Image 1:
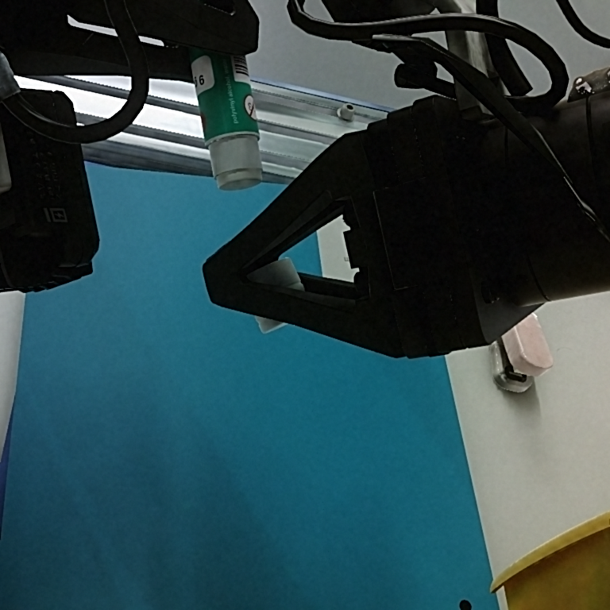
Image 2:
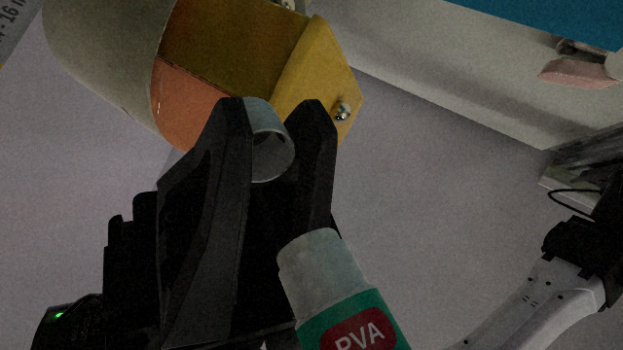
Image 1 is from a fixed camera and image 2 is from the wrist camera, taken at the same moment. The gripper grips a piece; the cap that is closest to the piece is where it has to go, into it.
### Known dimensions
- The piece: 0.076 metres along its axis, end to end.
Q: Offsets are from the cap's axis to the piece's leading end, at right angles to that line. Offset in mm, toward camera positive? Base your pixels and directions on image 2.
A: -5 mm
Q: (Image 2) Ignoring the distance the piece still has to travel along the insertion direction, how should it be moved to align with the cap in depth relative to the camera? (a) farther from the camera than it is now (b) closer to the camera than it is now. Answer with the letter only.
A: b
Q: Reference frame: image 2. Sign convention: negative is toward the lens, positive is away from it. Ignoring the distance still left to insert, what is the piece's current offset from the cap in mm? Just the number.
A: 5
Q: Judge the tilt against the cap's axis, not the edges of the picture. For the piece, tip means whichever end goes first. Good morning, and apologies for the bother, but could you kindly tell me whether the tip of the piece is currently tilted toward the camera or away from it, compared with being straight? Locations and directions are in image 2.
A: Toward
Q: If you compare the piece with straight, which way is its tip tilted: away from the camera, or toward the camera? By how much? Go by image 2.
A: Toward the camera, 15 degrees
